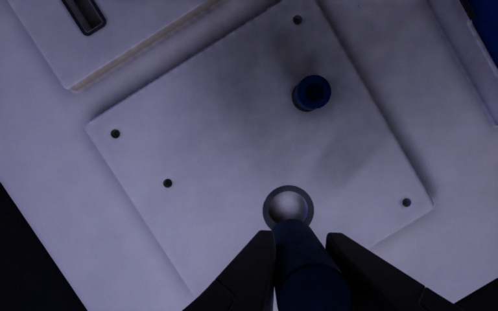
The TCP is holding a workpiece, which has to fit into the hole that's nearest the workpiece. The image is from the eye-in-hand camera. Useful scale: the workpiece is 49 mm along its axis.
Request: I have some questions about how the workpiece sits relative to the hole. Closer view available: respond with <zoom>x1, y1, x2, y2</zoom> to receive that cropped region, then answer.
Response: <zoom>160, 101, 370, 311</zoom>
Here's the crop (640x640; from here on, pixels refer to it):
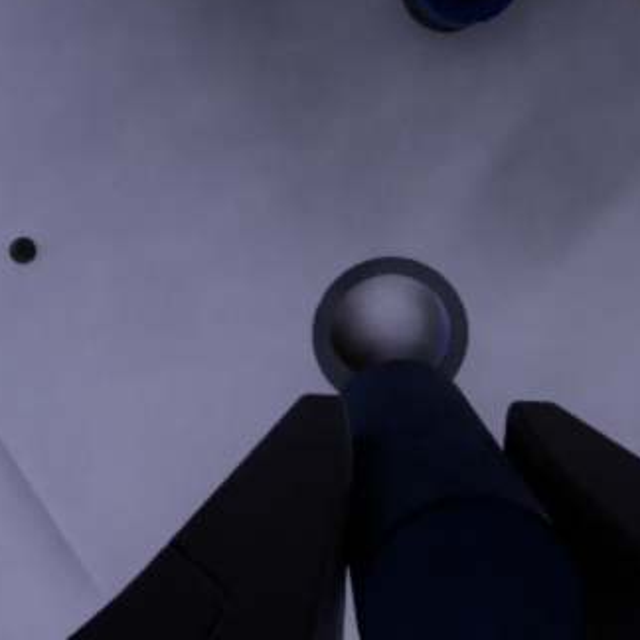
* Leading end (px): (400, 429)
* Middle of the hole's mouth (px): (390, 334)
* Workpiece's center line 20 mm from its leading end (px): (421, 483)
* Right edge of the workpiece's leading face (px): (472, 429)
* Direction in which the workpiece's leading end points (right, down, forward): [0.01, -0.02, 1.00]
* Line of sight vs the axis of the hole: 14°
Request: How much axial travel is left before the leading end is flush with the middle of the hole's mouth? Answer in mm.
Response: Can't tell exactly when looking along the axis: roughly 21 to 38 mm. A side view would help.
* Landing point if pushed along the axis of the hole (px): (371, 358)
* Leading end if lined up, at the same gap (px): (424, 398)
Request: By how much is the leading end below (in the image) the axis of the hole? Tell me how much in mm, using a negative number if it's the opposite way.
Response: 3.5
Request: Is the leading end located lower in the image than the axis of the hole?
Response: Yes
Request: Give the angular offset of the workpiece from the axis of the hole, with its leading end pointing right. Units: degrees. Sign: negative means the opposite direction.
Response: 1
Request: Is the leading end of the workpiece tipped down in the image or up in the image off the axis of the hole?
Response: Down
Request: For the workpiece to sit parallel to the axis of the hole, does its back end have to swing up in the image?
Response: No
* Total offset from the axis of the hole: 4.4 mm
